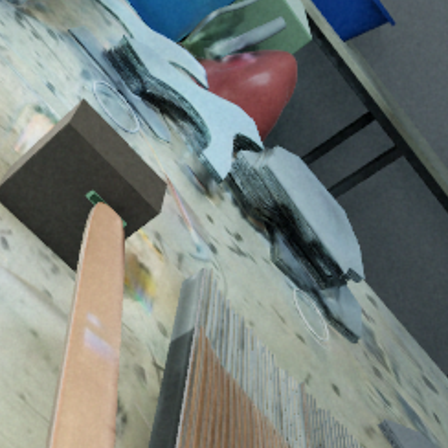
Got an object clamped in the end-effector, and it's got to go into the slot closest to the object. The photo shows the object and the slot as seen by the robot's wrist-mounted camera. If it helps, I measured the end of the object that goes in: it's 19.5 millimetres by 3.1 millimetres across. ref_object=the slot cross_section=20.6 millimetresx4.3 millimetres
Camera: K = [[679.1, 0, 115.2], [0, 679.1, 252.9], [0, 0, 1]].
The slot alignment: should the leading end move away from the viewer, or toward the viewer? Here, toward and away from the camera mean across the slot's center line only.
Away

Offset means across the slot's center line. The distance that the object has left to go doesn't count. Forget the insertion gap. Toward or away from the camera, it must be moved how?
Away from the camera

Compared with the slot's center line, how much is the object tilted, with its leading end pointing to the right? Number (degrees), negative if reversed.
-6

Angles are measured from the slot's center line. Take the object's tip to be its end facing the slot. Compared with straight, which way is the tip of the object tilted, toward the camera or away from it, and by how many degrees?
Away from the camera, 6°

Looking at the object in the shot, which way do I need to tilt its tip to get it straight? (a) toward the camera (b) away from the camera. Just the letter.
a

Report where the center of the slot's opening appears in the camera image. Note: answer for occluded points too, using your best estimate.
(106, 210)

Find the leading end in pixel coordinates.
(108, 210)

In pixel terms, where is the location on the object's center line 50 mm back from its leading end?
(103, 260)

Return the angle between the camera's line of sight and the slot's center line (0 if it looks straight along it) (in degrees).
30°

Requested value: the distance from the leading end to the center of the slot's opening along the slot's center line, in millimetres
6.6 mm

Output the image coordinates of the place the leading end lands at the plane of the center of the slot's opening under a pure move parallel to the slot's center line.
(111, 203)

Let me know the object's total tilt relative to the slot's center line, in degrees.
9°
